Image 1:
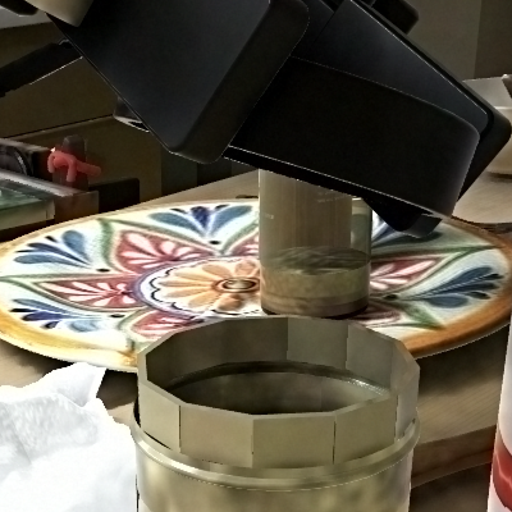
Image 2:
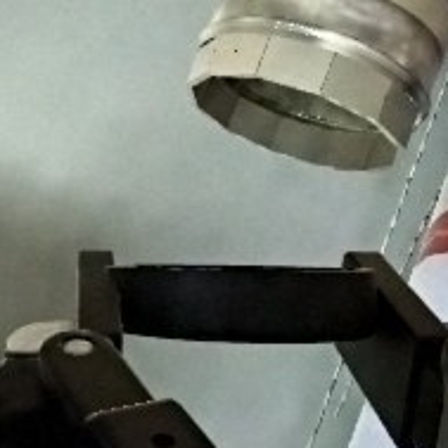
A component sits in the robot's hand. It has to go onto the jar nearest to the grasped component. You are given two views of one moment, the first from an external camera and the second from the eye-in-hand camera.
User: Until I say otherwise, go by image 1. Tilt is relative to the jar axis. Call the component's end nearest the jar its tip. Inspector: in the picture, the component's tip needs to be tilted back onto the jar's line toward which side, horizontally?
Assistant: Right
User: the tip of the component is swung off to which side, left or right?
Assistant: left
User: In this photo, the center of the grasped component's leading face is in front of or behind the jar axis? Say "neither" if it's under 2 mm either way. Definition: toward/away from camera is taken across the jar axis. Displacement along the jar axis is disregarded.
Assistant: neither
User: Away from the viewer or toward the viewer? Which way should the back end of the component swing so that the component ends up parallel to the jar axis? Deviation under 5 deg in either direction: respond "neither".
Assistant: Toward
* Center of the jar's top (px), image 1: [272, 360]
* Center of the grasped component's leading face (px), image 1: [278, 168]
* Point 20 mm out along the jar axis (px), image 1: [275, 235]
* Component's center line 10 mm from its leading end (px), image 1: [302, 98]
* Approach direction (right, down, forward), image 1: [0.06, 0.89, 0.46]
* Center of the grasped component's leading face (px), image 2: [236, 267]
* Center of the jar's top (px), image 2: [290, 125]
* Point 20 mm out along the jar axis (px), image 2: [254, 219]
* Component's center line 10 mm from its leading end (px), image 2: [236, 320]
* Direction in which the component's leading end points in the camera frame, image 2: [0.01, -1.00, 0.07]
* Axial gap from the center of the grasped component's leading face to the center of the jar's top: 29.9 mm
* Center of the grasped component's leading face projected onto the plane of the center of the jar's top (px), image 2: [290, 126]
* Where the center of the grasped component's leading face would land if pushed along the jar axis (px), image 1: [274, 361]
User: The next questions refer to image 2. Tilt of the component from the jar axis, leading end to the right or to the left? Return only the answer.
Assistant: Left
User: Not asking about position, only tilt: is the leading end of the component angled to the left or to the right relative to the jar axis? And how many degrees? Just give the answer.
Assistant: Left, 21 deg
